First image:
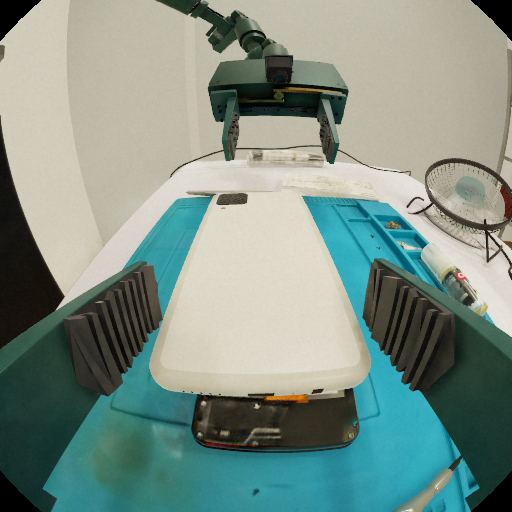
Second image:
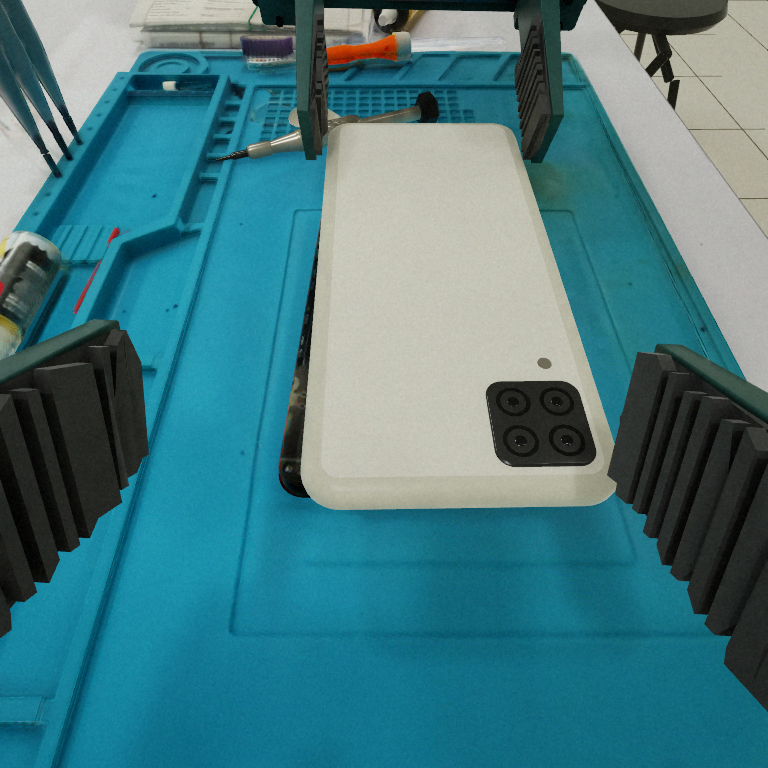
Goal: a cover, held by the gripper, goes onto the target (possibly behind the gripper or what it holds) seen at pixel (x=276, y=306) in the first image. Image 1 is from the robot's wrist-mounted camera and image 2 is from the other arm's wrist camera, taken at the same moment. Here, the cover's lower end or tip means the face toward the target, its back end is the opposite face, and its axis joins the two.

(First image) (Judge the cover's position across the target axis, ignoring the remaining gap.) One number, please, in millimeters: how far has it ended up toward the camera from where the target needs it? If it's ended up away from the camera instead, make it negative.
-16 mm
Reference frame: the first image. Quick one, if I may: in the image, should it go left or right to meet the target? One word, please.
right
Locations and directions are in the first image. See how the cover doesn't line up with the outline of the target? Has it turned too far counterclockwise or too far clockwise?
counterclockwise
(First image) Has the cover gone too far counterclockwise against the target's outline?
Yes
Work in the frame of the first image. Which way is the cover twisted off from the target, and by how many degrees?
Counterclockwise, 3.2°
